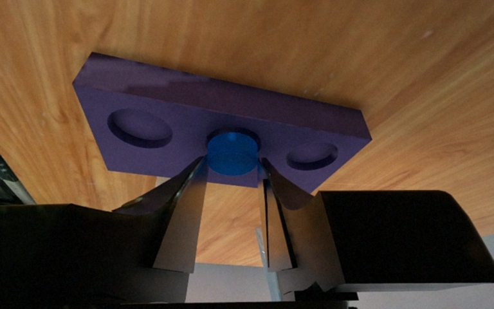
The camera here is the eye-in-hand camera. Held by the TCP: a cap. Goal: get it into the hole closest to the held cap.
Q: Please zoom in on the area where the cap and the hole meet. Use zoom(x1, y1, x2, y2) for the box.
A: zoom(170, 70, 300, 200)
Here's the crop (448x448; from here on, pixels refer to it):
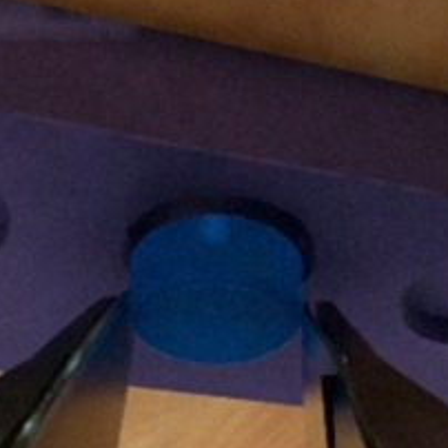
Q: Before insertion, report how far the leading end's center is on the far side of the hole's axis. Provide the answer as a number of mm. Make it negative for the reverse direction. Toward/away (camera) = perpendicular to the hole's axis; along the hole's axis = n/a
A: -4.9
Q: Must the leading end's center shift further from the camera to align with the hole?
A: Yes
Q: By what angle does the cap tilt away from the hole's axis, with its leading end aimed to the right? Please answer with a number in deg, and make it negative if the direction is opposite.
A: 0
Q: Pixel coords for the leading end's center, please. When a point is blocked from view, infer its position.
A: (217, 268)
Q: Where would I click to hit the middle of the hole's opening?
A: (219, 258)
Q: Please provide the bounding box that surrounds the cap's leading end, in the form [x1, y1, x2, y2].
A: [130, 214, 302, 314]
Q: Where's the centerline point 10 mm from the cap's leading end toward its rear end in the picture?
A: (216, 315)
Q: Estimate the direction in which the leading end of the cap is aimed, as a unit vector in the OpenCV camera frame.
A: [-0.02, -0.83, 0.56]
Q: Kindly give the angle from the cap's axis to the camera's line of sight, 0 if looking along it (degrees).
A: 54°
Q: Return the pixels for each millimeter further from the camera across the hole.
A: 3.2
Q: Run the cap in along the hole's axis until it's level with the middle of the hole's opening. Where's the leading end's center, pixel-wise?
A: (217, 242)
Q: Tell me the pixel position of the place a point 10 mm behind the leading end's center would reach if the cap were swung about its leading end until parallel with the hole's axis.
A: (215, 315)
